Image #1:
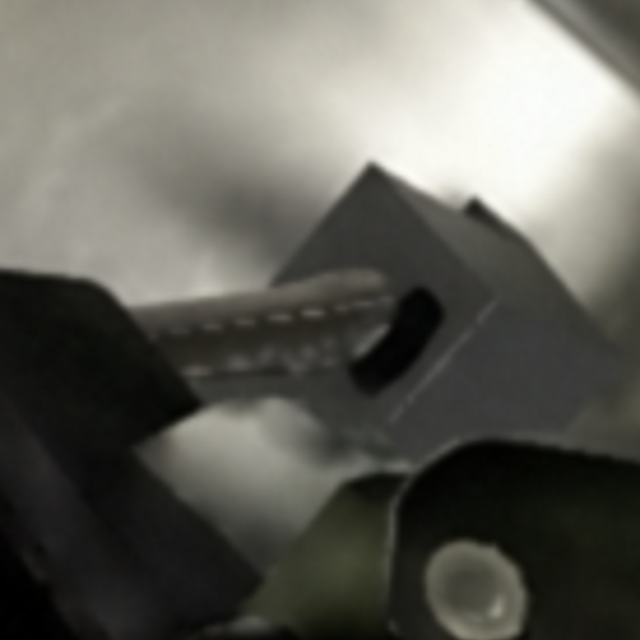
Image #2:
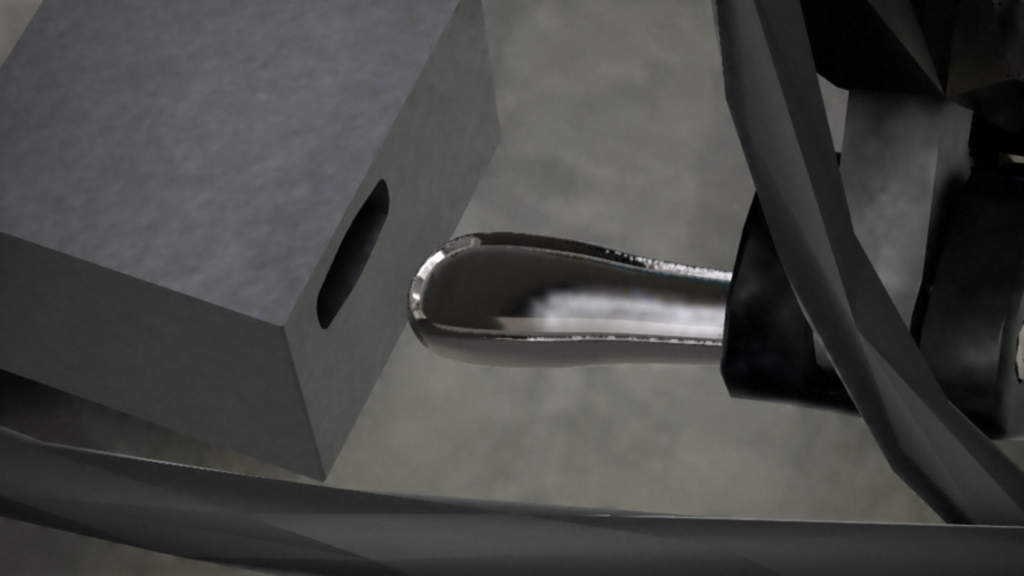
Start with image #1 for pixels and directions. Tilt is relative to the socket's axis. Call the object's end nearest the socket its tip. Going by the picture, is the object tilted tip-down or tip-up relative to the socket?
tip-up

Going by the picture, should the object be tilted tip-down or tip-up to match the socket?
tip-down

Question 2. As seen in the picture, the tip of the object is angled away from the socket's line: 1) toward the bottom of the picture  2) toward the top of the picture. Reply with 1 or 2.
2

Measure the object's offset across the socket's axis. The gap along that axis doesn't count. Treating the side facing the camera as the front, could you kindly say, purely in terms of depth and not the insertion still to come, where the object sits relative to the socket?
In front of it

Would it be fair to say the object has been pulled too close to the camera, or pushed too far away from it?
pulled

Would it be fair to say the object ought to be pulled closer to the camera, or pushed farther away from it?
pushed

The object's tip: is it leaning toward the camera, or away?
away

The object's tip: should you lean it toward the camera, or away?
toward

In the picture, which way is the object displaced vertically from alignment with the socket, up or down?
Up

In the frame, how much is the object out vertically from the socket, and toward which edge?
2.3 mm, toward the top edge
